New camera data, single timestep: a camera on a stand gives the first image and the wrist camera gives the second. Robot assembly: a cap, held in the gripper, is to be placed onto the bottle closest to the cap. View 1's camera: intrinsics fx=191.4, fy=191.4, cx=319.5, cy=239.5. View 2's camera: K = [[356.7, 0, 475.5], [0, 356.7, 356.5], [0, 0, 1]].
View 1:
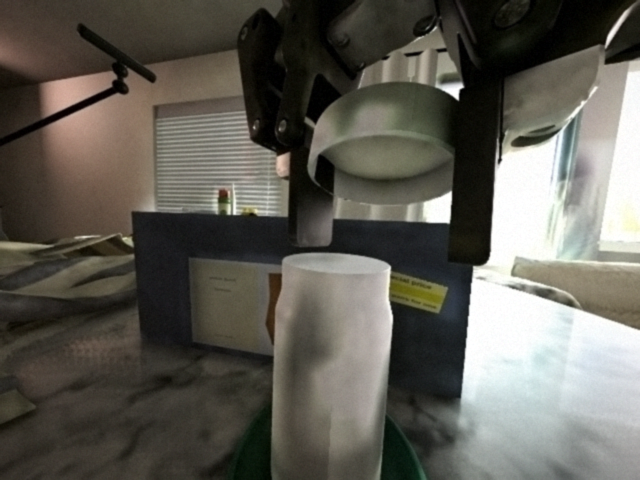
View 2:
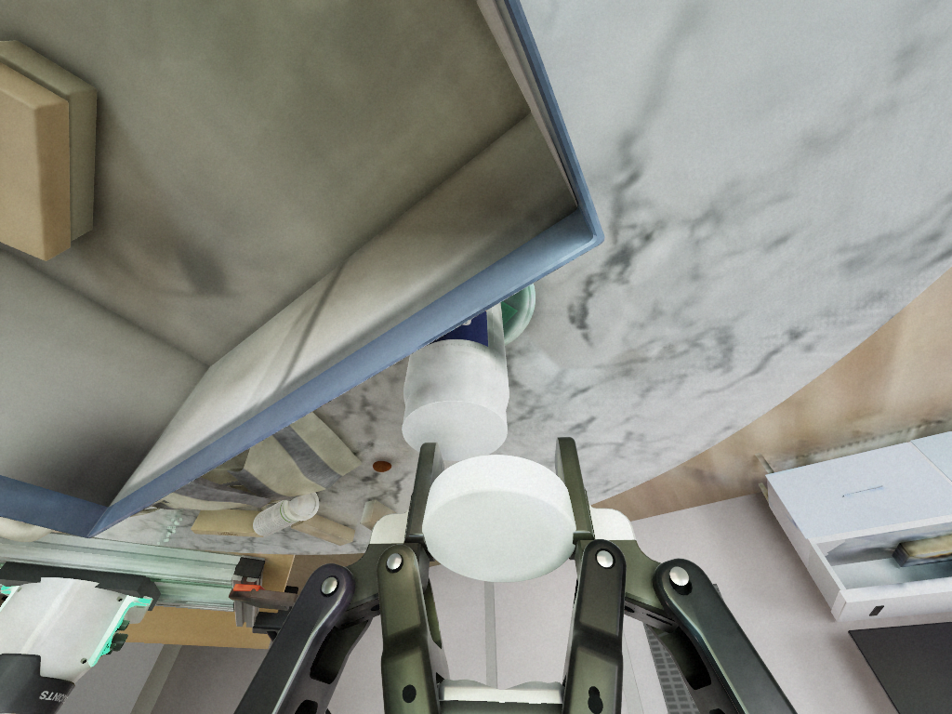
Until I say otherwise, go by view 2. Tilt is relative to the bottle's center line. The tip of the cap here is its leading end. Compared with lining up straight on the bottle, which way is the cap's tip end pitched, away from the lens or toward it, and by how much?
Away from the lens, 14°
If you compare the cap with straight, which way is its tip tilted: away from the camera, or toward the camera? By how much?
Away from the camera, 14 degrees
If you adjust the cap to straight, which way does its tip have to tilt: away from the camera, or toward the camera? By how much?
Toward the camera, 14 degrees
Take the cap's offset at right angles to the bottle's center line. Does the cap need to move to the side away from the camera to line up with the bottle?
Yes
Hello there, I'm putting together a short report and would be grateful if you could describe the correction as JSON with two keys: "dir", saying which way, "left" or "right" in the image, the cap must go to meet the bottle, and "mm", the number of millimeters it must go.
{"dir": "left", "mm": 16.5}
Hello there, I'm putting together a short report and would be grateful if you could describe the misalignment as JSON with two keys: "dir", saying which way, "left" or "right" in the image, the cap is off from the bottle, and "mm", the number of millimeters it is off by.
{"dir": "right", "mm": 16.5}
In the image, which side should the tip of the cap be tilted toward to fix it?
Left
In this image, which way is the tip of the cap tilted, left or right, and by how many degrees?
Right, 4 degrees
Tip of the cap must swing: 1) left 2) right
1
